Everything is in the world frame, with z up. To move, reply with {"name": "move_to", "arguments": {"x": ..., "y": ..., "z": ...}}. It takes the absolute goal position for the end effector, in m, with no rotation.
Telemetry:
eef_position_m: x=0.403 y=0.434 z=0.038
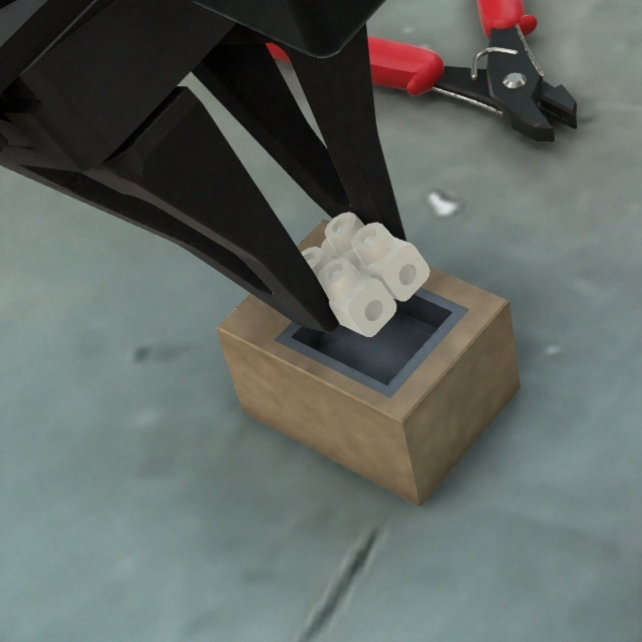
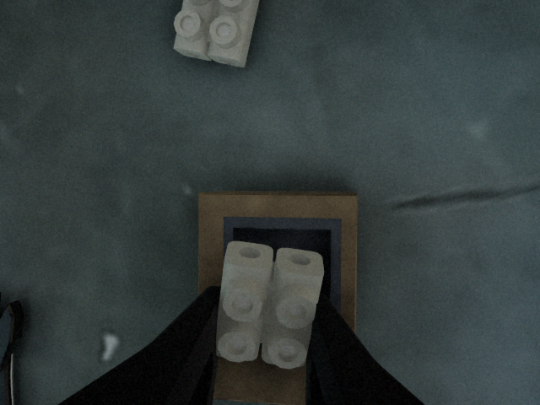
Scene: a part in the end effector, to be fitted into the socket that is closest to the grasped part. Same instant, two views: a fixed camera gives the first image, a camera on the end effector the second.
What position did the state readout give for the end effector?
x=0.403 y=0.434 z=0.038

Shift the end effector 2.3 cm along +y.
{"name": "move_to", "arguments": {"x": 0.403, "y": 0.457, "z": 0.038}}

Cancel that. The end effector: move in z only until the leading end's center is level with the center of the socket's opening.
{"name": "move_to", "arguments": {"x": 0.403, "y": 0.434, "z": 0.029}}
